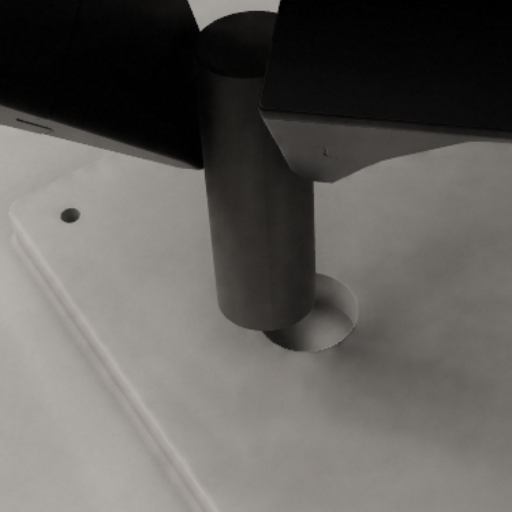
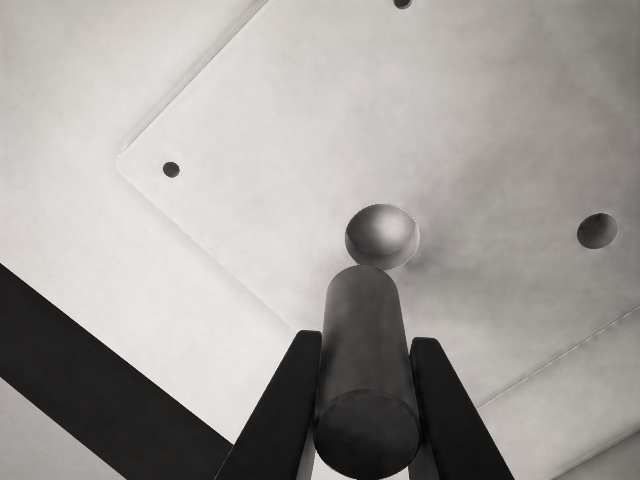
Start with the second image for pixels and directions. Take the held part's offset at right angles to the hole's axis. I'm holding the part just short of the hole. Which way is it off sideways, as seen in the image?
Left.
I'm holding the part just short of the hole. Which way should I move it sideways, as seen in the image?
Right.
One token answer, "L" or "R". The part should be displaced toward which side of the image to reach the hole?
R
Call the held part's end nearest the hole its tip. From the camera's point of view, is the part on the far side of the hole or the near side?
The far side
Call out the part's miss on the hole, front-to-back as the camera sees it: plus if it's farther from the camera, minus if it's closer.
+8 mm
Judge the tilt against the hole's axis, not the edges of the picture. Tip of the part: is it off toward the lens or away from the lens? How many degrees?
Away from the lens, 6.9°
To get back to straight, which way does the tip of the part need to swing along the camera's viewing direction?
Toward the camera
